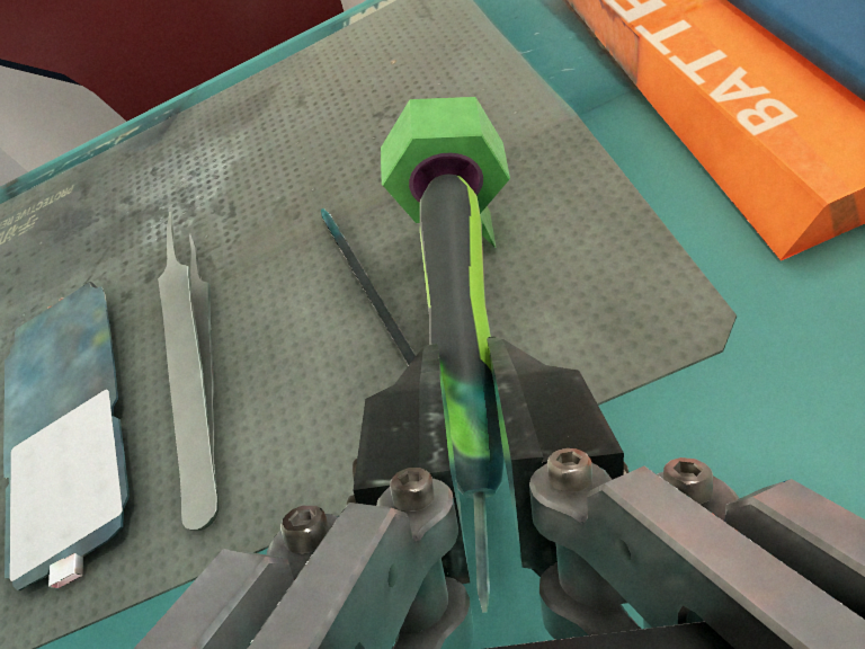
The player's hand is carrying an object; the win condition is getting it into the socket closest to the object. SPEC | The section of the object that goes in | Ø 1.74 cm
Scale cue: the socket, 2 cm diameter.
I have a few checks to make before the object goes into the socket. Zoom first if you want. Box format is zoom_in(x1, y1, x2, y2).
zoom_in(290, 60, 590, 360)
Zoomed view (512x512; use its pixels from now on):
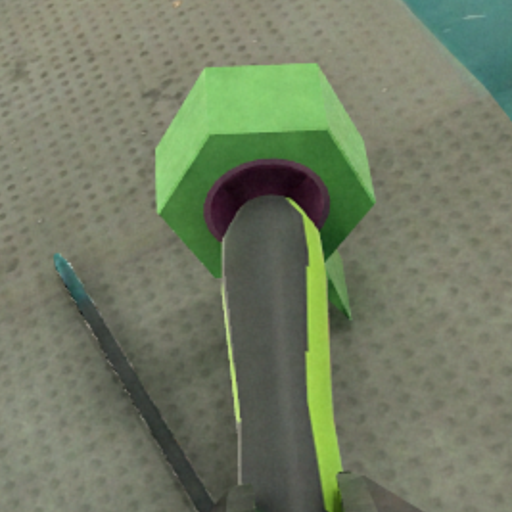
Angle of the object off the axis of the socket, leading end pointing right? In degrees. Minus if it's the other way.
1
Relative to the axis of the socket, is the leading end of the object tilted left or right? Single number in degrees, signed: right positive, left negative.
1
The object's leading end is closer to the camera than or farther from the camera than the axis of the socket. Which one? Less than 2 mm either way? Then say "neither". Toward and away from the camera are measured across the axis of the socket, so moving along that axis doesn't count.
neither
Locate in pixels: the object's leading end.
(268, 216)
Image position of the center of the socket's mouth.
(266, 209)
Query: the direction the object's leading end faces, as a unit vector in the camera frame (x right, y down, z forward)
[-0.05, -0.83, 0.55]
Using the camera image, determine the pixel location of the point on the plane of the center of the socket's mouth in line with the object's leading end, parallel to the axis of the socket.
(267, 208)
